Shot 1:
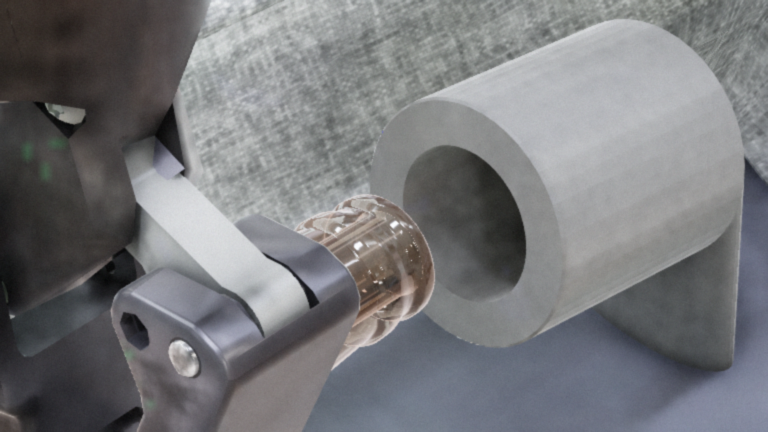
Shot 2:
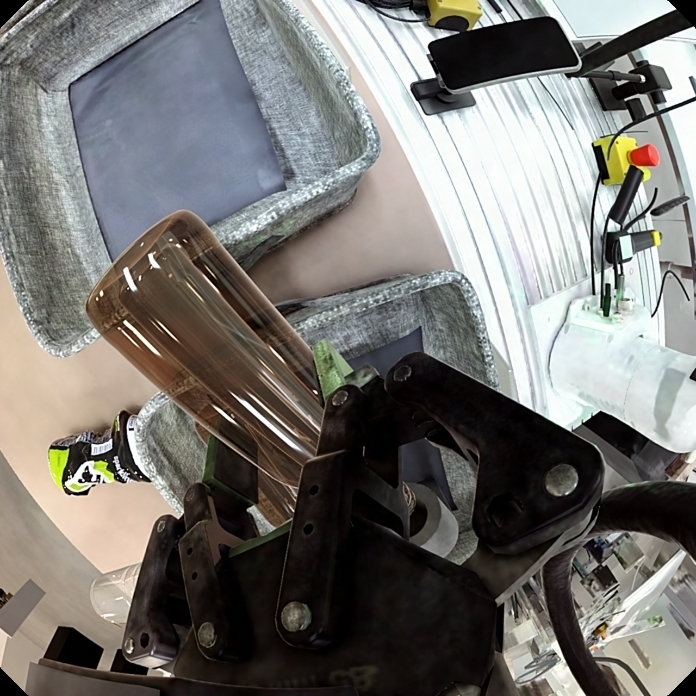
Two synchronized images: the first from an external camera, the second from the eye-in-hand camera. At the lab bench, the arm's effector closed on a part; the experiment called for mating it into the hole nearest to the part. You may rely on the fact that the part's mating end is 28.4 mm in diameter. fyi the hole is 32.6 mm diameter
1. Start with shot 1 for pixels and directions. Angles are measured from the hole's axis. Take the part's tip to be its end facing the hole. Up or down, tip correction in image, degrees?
Down 5°
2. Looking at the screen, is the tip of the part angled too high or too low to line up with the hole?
Too high
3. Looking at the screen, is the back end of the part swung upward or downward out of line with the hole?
downward
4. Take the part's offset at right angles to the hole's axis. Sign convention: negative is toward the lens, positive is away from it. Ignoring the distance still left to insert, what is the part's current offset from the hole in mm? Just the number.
3.0
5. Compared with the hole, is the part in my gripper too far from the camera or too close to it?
It's too far from the camera.
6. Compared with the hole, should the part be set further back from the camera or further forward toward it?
Further forward
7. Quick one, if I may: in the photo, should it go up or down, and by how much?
Down, 1.3 mm
